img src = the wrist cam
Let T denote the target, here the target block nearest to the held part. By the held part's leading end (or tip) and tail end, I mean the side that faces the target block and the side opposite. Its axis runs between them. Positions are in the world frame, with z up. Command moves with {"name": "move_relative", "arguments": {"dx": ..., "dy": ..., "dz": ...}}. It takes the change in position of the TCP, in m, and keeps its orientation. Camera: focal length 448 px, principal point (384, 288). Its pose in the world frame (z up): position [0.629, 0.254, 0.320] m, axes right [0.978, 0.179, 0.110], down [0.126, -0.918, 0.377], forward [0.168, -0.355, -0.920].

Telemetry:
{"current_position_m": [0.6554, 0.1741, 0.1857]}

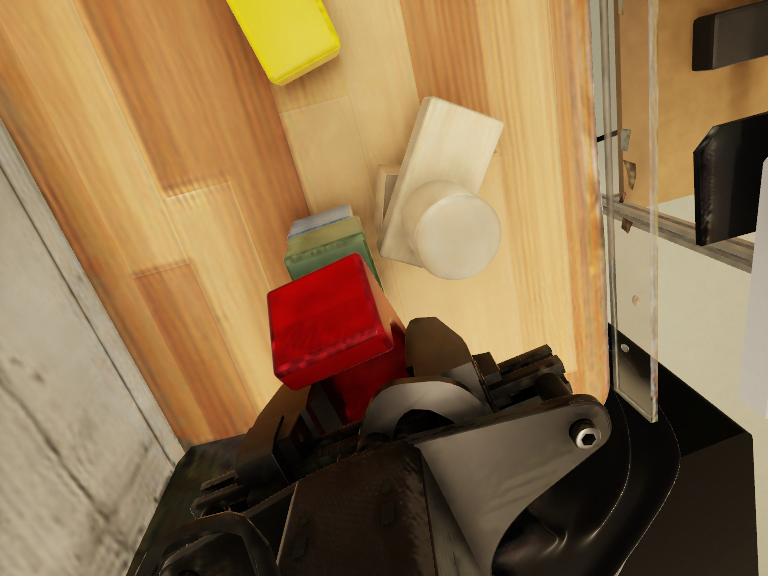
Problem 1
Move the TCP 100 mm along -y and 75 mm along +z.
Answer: {"name": "move_relative", "arguments": {"dx": 0.0000, "dy": -0.1000, "dz": 0.0750}}
